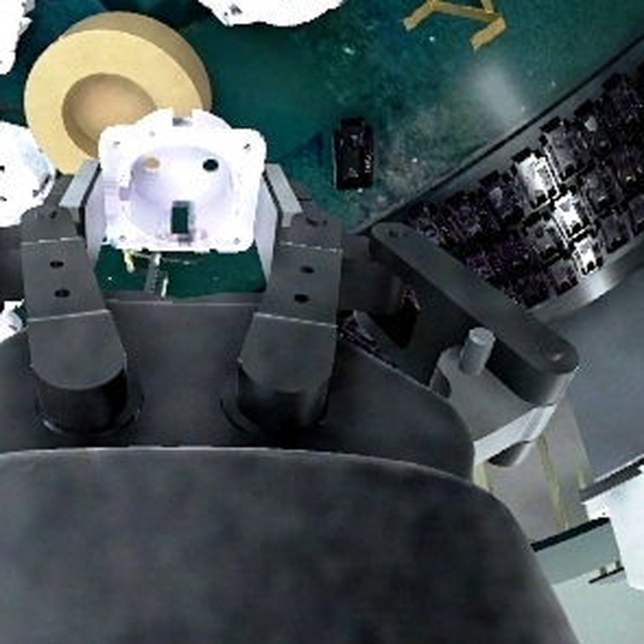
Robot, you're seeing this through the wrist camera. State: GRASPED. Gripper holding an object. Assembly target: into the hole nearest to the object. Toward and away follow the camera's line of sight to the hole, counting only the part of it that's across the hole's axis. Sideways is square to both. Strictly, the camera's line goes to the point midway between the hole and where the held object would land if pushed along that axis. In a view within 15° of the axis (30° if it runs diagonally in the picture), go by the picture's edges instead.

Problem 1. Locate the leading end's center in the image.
(181, 162)

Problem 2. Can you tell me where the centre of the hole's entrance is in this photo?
(110, 120)

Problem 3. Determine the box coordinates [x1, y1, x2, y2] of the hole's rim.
[61, 73, 161, 163]

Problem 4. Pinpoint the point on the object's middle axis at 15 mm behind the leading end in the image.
(181, 189)

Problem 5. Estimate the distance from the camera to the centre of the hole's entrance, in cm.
20.8 cm

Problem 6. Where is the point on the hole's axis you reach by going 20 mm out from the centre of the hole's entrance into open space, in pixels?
(95, 146)

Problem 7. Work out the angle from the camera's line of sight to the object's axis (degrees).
33°

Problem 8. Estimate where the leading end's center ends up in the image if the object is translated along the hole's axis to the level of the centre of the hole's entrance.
(195, 111)

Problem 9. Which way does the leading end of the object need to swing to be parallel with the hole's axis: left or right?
Right

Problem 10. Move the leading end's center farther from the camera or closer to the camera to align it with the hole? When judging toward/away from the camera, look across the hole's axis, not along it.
Farther

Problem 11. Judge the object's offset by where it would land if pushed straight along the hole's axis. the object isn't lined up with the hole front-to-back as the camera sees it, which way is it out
forward, toward the camera

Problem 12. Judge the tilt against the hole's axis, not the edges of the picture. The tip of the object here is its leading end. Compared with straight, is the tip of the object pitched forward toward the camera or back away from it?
The tip is pitched back away from the camera.

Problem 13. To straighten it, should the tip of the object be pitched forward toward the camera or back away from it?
The tip should be pitched forward toward the camera.

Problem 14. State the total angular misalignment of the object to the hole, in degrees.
9°

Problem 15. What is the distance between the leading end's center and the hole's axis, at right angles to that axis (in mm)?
35.8 mm
